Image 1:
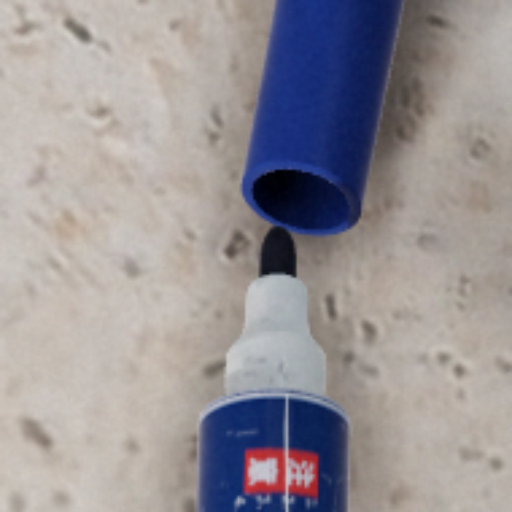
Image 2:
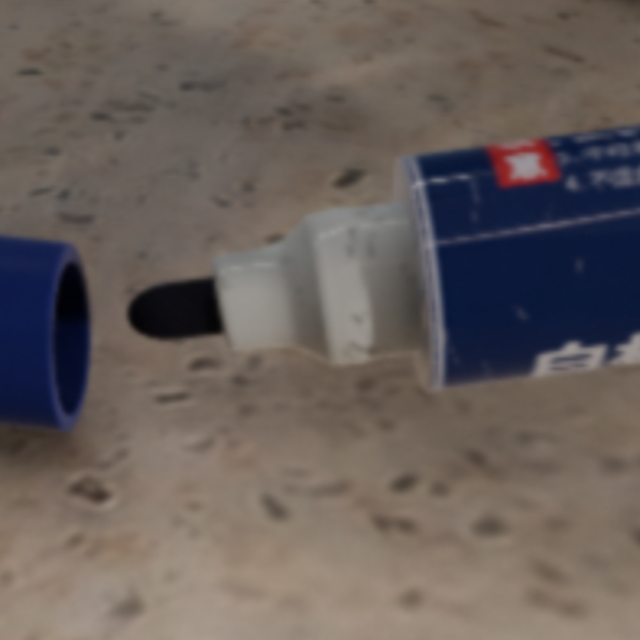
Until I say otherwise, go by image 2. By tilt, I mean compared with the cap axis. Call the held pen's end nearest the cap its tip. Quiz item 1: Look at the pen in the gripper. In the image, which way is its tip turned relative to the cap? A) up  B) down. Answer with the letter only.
B
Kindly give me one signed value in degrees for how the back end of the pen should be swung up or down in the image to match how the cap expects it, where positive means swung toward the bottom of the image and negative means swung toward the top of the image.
+13.4°
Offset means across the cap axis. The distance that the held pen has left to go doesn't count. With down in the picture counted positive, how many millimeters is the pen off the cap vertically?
-2.3 mm
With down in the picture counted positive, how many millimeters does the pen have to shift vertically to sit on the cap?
2.3 mm
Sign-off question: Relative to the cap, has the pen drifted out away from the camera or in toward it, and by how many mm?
In toward the camera, 3.7 mm
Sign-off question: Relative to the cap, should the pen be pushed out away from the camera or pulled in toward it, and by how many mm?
Out away from the camera, 3.7 mm
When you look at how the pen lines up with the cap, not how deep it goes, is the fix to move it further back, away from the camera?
Yes
